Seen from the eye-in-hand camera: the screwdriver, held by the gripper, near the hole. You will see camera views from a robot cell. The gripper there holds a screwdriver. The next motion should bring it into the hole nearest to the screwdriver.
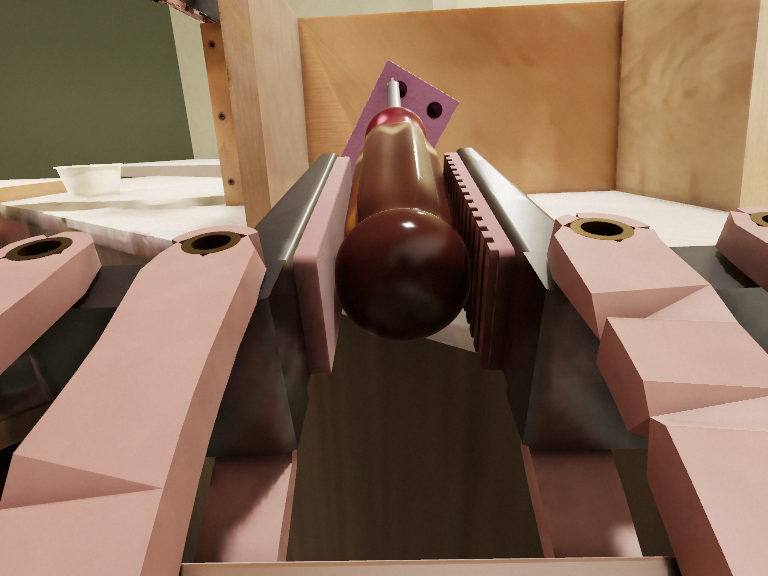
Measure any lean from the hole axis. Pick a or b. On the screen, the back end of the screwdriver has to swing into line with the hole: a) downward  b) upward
b
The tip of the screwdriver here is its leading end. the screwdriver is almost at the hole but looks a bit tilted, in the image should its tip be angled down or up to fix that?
its tip should be angled down.
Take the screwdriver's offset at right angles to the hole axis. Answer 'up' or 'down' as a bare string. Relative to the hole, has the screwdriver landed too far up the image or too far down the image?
up
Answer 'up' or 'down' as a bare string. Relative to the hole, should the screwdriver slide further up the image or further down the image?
down
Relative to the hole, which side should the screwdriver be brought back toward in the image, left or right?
Right
